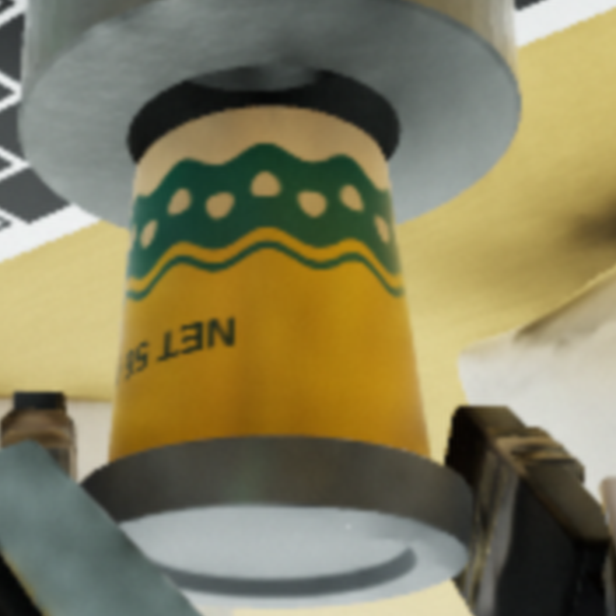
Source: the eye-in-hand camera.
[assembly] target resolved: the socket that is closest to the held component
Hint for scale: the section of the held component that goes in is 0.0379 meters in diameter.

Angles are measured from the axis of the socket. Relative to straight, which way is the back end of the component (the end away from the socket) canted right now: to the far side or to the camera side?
Camera side
